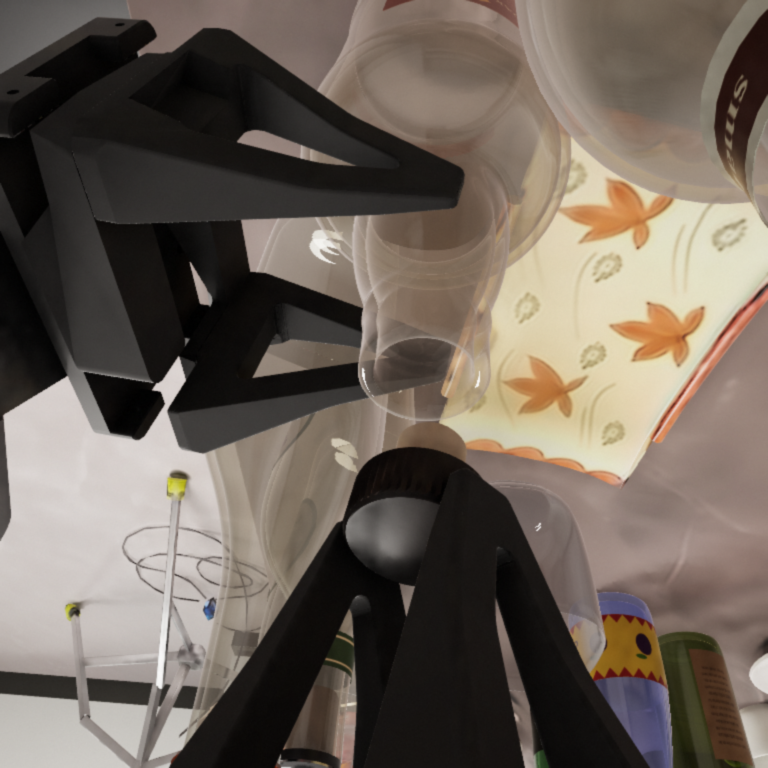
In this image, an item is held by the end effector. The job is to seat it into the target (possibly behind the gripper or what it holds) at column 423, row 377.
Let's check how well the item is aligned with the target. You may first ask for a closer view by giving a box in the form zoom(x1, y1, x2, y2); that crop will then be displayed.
zoom(250, 280, 580, 610)
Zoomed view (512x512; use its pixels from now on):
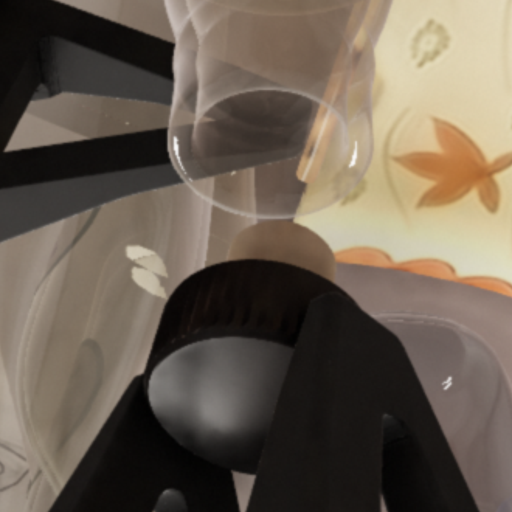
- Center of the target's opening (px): [269, 151]
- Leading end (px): [282, 257]
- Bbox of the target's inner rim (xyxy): [191, 91, 349, 205]
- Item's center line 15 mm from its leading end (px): [267, 335]
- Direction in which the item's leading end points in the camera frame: [0.19, -0.61, 0.77]
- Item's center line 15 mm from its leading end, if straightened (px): [279, 344]
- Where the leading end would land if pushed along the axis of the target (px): [285, 191]
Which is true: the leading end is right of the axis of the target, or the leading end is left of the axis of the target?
Right
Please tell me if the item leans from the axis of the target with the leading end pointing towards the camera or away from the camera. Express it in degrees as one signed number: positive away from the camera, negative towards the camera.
+6
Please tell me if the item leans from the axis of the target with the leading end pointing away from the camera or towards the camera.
Away
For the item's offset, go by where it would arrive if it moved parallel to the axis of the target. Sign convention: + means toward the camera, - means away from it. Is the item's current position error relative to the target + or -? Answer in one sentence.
The error is -.
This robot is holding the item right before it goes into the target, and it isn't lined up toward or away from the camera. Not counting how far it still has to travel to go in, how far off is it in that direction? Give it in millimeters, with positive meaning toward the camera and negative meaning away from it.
-8 mm
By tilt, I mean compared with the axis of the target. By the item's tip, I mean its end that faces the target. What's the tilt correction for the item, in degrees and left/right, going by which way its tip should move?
6° left
